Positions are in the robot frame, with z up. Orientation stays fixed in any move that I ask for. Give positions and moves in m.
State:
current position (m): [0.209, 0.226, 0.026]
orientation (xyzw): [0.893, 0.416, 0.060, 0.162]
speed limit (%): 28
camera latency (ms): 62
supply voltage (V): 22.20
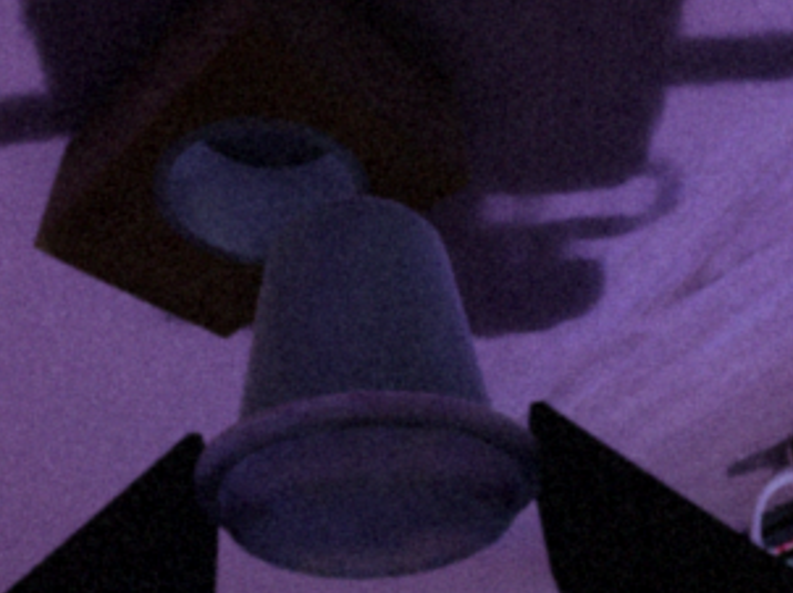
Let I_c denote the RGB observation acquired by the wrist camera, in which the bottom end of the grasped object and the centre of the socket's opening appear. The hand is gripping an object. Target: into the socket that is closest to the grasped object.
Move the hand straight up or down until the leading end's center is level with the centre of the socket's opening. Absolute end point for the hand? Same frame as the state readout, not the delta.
[0.209, 0.226, 0.009]
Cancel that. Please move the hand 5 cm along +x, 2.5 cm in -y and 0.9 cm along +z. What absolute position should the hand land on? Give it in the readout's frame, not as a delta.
[0.259, 0.201, 0.035]
